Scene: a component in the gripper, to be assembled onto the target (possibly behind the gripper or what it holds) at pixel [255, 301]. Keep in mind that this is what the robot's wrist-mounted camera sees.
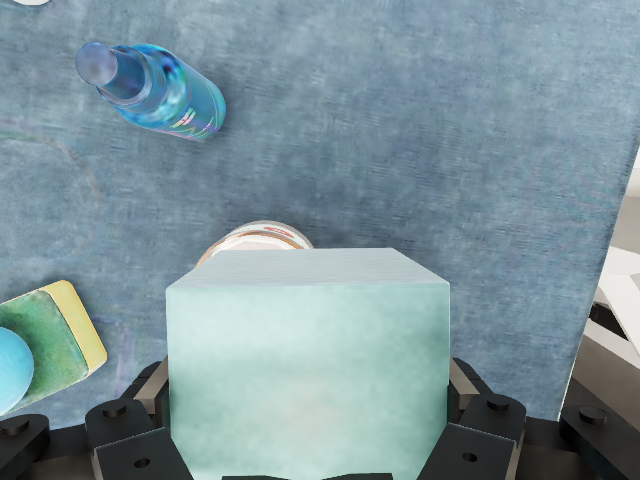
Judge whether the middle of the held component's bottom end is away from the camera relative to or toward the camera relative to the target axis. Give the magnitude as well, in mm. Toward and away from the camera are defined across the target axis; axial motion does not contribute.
Toward, 20 mm
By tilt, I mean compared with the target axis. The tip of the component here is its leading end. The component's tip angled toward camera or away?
away
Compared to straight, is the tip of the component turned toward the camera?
No
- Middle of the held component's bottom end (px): [307, 335]
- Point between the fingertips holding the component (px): [308, 370]
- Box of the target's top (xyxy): [185, 233, 325, 366]
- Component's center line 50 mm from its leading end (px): [307, 386]
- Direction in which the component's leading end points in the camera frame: [-0.03, -0.09, 1.00]
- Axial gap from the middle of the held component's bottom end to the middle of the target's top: 88 mm
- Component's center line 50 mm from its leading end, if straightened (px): [305, 399]
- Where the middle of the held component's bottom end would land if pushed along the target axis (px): [308, 279]
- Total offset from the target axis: 35 mm
